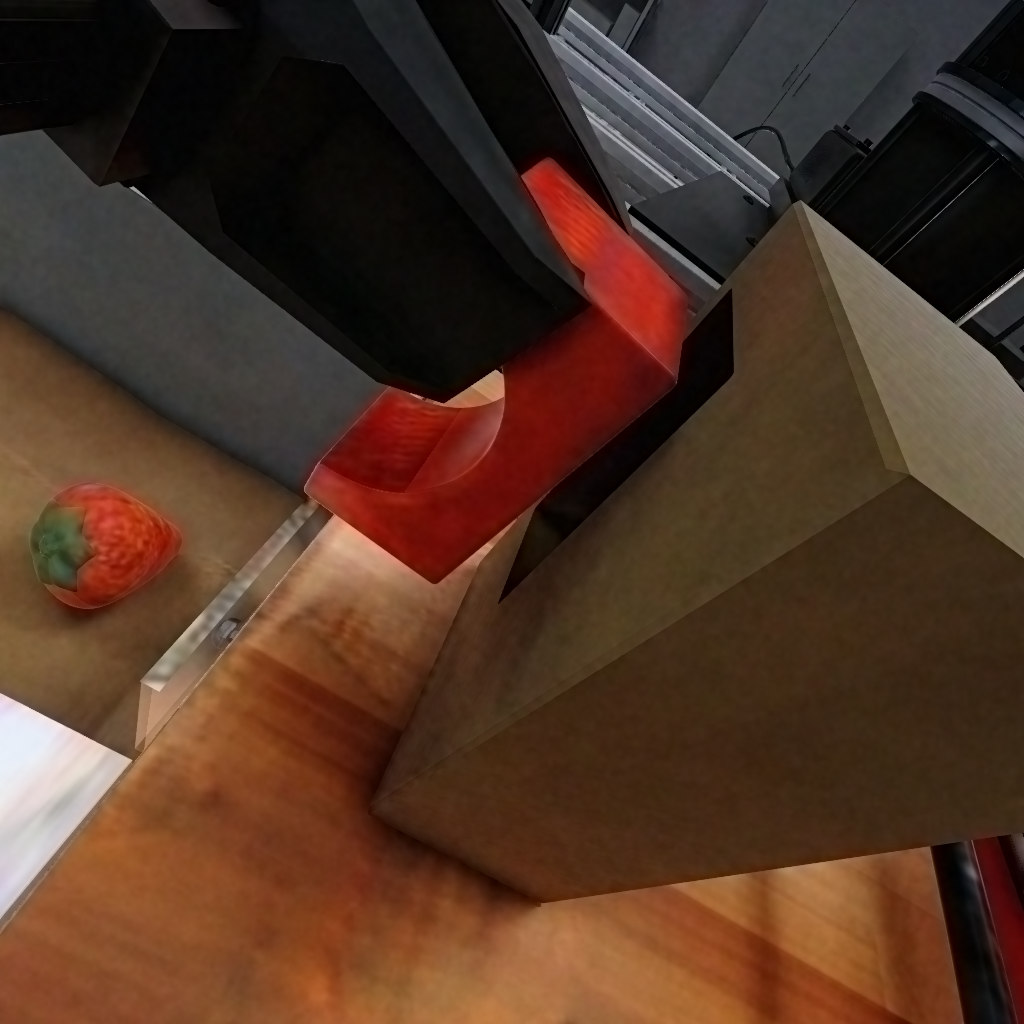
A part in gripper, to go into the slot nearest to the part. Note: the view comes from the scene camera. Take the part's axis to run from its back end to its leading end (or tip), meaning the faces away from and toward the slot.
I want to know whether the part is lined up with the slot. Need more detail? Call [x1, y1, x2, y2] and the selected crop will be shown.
[400, 140, 950, 690]
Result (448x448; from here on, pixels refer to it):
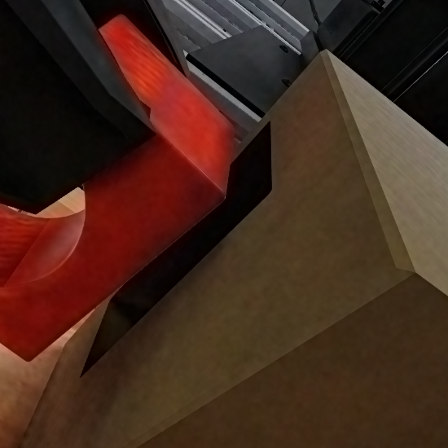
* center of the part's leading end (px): (122, 258)
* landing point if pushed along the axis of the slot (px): (154, 279)
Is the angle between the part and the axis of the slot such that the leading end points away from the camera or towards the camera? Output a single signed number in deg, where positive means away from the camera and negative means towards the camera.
4
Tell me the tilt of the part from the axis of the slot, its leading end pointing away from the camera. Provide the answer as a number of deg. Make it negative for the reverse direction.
4
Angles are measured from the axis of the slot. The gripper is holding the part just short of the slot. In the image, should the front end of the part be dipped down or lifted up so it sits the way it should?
up
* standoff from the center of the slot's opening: 8.2 mm
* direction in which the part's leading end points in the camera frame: [0.77, 0.60, 0.23]
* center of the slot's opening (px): (164, 263)
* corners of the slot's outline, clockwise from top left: (270, 119), (271, 191), (79, 379), (109, 300)
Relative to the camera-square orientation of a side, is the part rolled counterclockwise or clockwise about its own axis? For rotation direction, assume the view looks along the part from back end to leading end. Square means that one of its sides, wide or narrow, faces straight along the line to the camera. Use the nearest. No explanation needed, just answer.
clockwise
